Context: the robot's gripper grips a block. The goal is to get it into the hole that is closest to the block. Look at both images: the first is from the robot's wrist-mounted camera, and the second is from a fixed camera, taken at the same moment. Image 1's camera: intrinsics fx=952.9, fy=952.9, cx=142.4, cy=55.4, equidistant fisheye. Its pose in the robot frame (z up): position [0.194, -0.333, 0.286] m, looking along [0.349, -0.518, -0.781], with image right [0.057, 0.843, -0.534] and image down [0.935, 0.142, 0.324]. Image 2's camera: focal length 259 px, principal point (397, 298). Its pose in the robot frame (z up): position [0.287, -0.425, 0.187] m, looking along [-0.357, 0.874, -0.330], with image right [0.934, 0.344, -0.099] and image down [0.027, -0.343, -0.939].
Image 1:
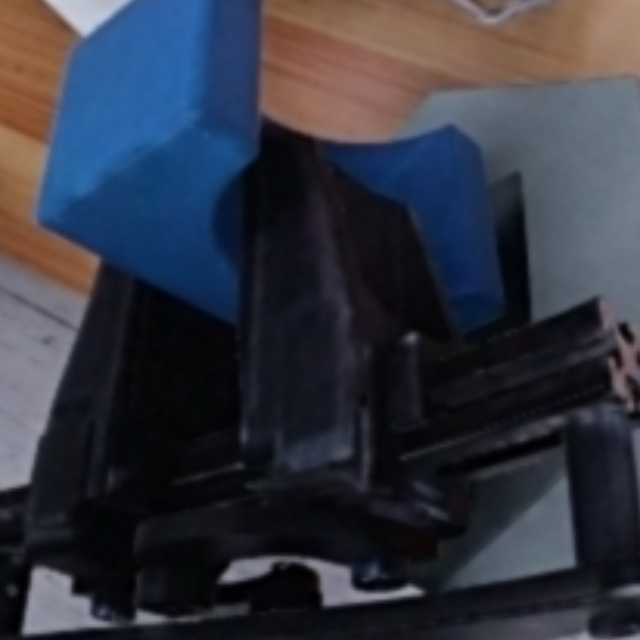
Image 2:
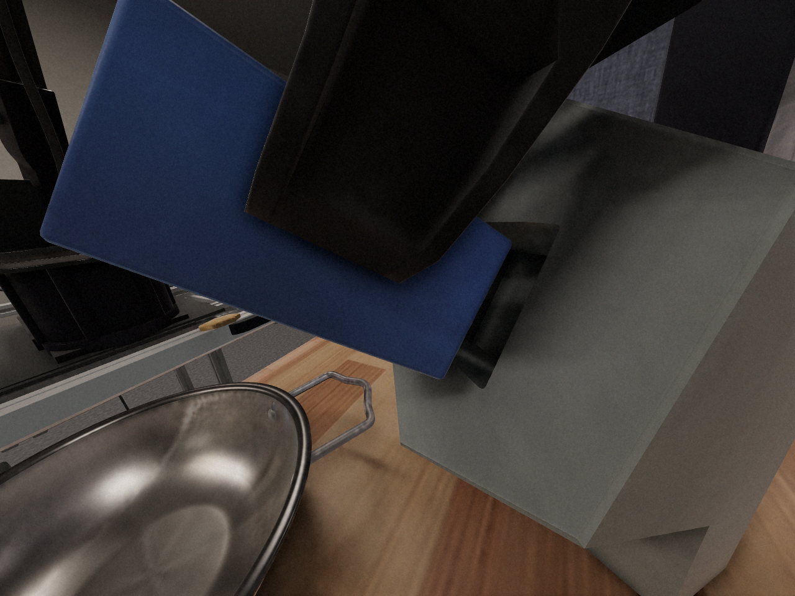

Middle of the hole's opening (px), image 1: (436, 301)
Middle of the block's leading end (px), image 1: (415, 265)
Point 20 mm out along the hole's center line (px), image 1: (352, 243)
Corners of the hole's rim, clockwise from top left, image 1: (357, 252), (520, 168), (536, 362), (345, 431)
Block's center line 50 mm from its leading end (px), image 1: (180, 110)
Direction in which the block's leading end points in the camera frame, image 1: [0.75, 0.51, 0.43]
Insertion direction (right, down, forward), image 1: [0.77, 0.55, 0.33]
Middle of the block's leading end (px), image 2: (444, 296)
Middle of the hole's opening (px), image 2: (468, 288)
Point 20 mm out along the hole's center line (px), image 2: (398, 261)
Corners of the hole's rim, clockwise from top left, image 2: (459, 220), (565, 222), (483, 391), (414, 325)
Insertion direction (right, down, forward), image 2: [0.87, 0.28, 0.40]
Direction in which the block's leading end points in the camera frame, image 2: [0.84, 0.39, 0.37]
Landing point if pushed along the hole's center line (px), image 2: (461, 302)
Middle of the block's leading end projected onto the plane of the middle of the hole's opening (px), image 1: (437, 280)
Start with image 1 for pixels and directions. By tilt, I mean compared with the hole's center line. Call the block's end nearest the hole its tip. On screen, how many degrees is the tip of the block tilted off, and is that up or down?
2°, up
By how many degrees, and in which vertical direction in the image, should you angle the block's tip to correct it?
2° down
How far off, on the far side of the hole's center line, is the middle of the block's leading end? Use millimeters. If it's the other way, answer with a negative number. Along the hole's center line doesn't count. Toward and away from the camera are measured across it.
3
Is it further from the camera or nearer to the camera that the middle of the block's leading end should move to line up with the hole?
Nearer
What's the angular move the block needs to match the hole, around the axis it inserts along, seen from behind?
2 degrees clockwise
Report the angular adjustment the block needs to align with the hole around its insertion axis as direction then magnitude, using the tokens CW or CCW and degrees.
CW 2
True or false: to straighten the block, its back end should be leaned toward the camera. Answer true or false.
false
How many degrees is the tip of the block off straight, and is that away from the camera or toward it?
6°, away from the camera
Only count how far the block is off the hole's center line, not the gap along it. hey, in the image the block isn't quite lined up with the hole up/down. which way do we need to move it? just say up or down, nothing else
down
